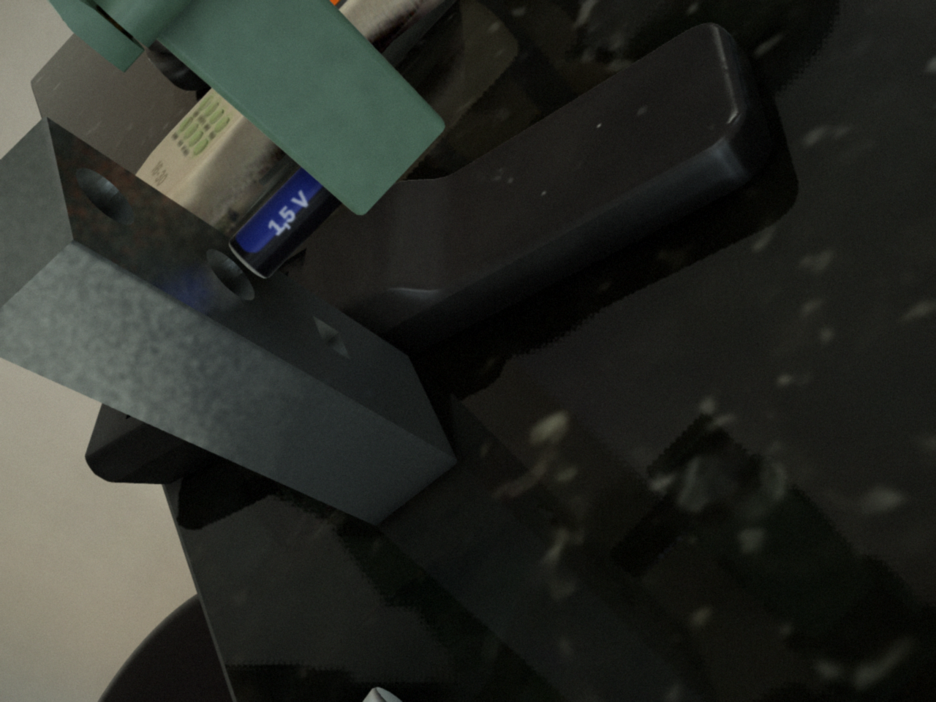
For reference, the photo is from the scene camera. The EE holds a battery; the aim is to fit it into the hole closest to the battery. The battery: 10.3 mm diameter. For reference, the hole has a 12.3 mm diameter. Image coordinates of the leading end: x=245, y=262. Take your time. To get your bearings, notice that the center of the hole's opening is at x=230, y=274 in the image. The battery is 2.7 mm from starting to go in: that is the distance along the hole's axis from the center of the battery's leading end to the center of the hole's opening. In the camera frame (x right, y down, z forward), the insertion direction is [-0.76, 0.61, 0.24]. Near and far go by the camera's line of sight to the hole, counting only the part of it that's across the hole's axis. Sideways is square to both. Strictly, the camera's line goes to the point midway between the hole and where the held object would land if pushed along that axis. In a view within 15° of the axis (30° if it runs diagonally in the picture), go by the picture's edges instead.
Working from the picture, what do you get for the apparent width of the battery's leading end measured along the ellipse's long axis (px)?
54

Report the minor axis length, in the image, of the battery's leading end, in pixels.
8

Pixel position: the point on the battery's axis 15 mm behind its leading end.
x=300, y=206

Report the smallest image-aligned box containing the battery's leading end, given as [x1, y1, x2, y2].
[225, 243, 265, 281]

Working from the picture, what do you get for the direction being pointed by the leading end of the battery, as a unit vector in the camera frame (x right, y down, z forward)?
[-0.71, 0.70, 0.06]

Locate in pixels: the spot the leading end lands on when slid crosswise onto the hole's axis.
x=240, y=265

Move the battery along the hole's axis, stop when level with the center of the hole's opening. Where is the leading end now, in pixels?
x=235, y=271

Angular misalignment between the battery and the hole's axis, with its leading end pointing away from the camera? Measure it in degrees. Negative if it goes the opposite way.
-10.9

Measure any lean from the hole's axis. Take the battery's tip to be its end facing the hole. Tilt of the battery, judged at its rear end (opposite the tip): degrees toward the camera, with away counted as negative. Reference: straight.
-10.9°

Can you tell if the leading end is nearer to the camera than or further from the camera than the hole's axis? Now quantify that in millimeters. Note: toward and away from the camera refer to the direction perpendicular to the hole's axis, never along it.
3.4 mm further

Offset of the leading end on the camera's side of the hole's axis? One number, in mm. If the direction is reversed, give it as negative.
-3.4

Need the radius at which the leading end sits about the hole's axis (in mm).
3.4
